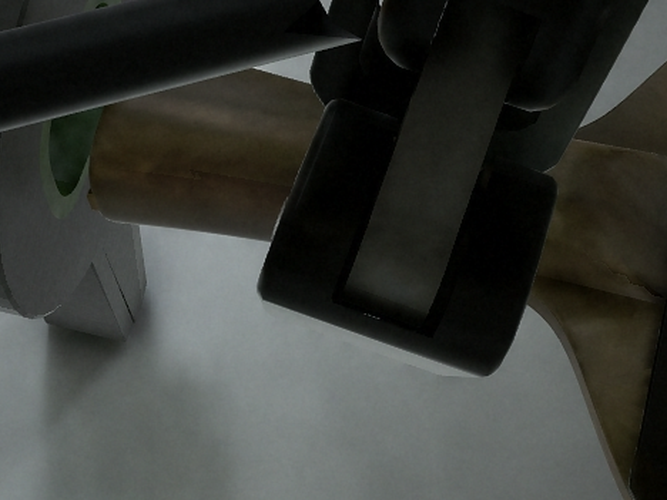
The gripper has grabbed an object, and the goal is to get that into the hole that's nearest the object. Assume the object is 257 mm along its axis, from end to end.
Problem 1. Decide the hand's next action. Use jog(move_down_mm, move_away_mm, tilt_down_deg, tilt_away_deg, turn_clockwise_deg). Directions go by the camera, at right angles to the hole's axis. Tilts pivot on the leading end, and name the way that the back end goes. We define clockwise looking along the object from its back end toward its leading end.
jog(-3.3, 4.1, 1, 2, 0)
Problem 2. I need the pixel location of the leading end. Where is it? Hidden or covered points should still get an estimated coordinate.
[119, 126]
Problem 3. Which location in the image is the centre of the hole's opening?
[85, 100]
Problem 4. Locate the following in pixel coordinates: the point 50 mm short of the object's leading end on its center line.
[385, 181]
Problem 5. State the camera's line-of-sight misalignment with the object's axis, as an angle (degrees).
71.9°
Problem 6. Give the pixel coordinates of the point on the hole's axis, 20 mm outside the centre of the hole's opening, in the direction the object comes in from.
[188, 122]
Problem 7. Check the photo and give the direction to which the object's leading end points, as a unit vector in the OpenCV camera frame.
[-0.96, -0.22, 0.16]
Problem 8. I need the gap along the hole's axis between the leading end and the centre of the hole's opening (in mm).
9 mm
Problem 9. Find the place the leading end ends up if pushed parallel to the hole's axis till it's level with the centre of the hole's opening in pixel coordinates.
[74, 116]
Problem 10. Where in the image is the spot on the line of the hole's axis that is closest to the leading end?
[128, 109]
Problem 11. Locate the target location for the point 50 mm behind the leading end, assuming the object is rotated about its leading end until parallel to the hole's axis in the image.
[386, 184]
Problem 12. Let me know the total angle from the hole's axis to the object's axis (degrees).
2.3°
